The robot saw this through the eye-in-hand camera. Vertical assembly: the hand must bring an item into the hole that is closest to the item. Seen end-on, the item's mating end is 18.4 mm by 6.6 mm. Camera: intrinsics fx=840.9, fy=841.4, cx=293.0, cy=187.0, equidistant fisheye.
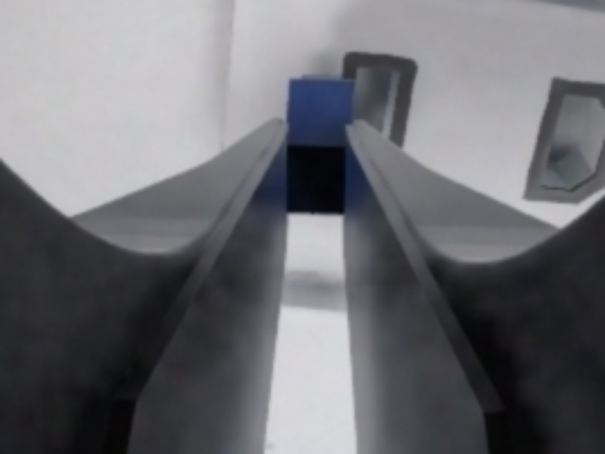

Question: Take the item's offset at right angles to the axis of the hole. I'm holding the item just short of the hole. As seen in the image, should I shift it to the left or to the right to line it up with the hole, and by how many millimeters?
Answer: To the right, 8.5 mm

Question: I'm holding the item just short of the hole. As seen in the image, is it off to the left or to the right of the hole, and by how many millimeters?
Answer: To the left, 8.5 mm

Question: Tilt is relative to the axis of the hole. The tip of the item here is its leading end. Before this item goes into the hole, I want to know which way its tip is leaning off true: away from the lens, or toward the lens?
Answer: Away from the lens

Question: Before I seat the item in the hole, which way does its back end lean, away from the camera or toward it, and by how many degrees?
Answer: Toward the camera, by 10 degrees.

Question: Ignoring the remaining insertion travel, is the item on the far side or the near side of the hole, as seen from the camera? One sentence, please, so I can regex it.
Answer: It is on the near side.

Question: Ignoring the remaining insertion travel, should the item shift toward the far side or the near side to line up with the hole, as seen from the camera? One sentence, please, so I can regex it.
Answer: It should shift toward the far side.

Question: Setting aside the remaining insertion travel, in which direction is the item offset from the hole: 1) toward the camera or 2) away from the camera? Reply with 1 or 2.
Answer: 1

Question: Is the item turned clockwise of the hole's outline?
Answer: No.

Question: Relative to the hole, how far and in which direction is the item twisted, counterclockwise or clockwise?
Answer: It's twisted 6° counterclockwise.

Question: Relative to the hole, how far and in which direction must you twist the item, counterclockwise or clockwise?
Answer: Twist it 6° clockwise.
